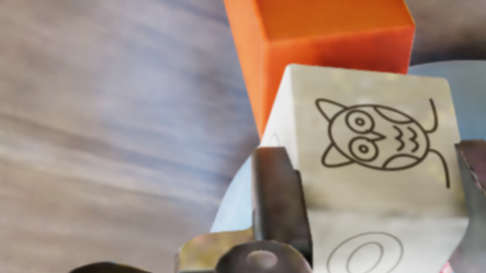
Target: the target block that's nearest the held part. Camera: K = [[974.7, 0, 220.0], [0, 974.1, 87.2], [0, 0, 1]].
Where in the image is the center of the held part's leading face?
(346, 118)
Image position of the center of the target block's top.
(336, 90)
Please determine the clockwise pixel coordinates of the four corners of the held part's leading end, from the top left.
(286, 60), (449, 75), (398, 169), (254, 157)
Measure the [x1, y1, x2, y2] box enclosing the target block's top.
[261, 24, 418, 149]
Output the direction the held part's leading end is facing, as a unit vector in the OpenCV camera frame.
[-0.02, -0.78, 0.63]
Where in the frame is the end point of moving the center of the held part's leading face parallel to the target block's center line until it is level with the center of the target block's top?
(337, 92)
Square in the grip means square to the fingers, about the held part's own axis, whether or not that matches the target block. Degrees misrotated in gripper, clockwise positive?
+9°
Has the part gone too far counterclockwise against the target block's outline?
No
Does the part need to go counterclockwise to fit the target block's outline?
Yes
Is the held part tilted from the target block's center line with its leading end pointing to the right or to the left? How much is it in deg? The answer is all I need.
Right, 10°
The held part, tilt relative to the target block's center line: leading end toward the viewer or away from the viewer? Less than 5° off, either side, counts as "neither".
neither
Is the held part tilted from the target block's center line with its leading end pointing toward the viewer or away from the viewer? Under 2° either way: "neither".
Toward
